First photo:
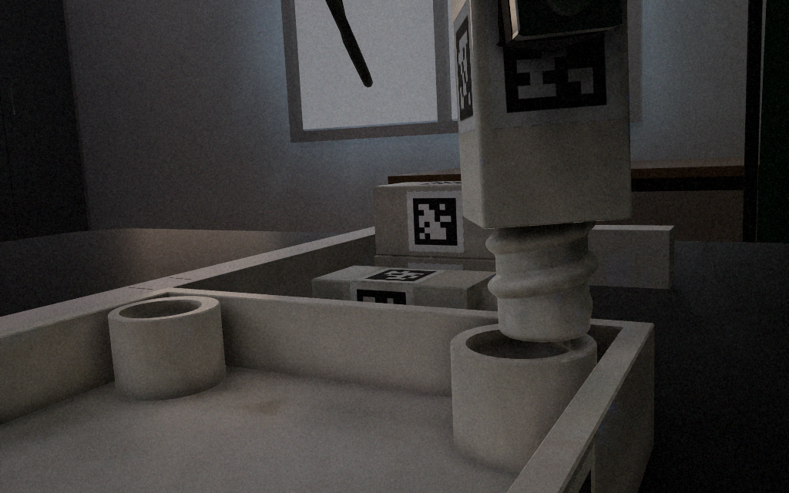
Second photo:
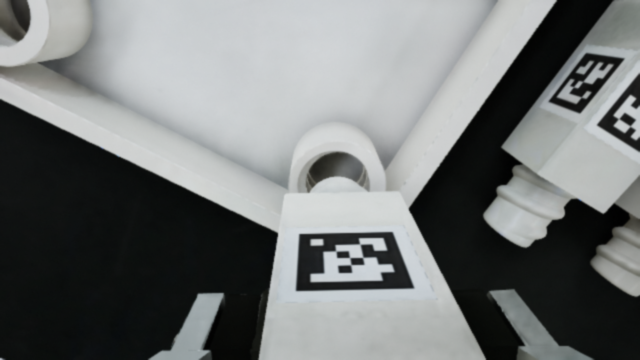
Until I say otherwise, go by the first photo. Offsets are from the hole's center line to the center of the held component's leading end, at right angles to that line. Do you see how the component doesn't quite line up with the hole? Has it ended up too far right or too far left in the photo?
It's ended up too far right.

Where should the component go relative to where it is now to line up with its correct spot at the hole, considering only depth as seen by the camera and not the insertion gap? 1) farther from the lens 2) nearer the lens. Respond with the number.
2

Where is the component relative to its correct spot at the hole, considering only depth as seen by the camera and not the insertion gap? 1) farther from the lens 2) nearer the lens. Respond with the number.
1

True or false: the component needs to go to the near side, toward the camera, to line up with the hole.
True
